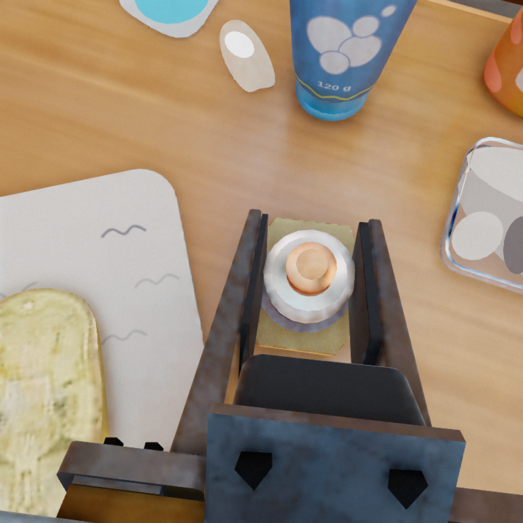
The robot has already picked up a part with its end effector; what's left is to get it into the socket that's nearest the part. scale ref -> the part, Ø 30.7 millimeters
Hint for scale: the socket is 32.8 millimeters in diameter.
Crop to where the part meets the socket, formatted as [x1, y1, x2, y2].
[250, 210, 440, 400]
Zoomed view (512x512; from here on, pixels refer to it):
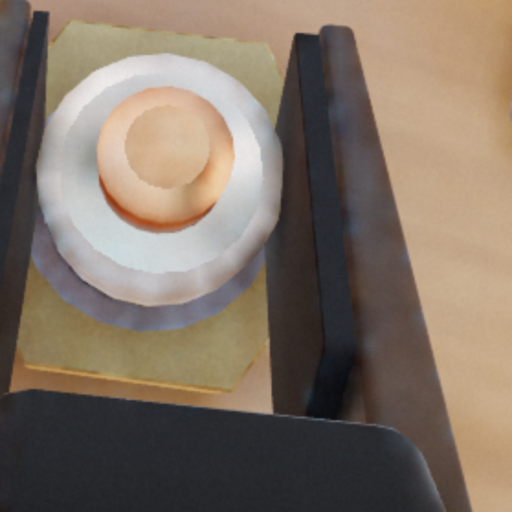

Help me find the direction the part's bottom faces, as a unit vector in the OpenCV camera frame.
[0.06, 0.19, 0.98]

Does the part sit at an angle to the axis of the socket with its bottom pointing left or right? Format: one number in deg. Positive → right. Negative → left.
2

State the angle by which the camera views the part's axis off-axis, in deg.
8°

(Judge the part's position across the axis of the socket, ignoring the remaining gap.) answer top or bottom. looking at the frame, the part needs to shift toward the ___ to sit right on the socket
top

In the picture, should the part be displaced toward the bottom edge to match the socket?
No

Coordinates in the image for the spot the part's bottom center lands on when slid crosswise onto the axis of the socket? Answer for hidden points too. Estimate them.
(158, 174)

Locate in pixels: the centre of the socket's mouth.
(148, 199)

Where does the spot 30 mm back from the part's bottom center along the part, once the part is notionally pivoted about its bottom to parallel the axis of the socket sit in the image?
(172, 151)

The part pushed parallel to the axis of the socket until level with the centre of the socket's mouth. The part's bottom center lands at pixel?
(145, 216)

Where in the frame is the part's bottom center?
(154, 193)
